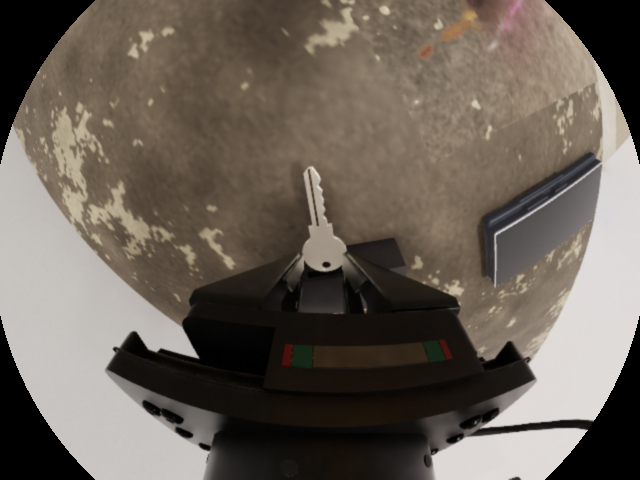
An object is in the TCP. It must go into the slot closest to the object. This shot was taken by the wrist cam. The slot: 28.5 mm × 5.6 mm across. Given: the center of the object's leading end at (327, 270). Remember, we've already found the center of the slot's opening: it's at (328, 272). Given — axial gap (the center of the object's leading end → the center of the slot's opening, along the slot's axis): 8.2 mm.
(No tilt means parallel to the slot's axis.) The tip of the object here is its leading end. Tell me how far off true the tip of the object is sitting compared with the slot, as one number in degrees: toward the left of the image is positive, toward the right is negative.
4°
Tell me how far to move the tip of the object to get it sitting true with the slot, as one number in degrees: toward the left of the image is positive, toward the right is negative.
-4°
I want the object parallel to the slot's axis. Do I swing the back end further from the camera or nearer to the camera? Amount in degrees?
6 degrees nearer
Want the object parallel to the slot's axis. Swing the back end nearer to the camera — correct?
Yes
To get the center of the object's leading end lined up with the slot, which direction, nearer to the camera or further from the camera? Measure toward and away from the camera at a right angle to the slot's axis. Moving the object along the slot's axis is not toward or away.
Further
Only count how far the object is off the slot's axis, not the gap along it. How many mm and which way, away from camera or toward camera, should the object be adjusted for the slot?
7.4 mm away from the camera.
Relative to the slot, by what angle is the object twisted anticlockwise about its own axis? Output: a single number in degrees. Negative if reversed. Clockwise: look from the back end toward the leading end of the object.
-1
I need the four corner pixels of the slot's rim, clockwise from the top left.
(306, 272), (349, 265), (350, 271), (306, 278)
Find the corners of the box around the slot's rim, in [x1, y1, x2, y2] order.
[306, 265, 350, 278]
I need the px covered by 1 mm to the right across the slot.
1.6
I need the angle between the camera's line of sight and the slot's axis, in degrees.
46
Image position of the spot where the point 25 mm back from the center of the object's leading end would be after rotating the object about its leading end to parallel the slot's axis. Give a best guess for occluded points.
(318, 237)
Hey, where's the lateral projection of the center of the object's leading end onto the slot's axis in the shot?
(325, 262)
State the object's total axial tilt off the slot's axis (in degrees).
7
